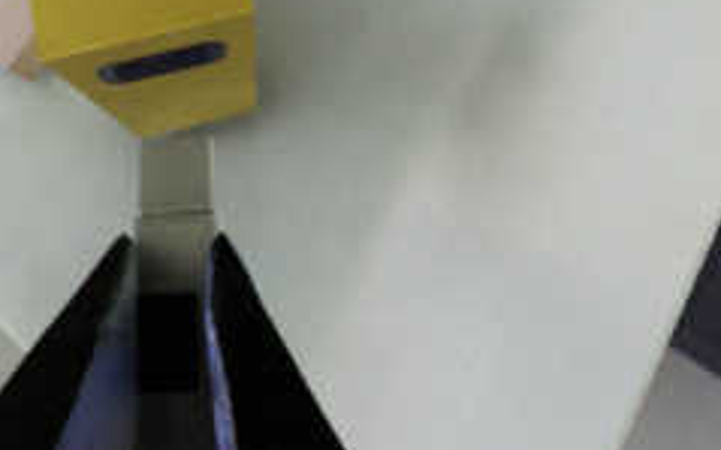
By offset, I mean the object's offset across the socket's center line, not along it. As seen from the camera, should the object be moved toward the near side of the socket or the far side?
near

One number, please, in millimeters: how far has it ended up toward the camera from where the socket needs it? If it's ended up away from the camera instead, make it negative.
-5 mm

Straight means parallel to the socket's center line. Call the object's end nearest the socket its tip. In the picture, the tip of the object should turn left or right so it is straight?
left

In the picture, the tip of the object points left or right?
right
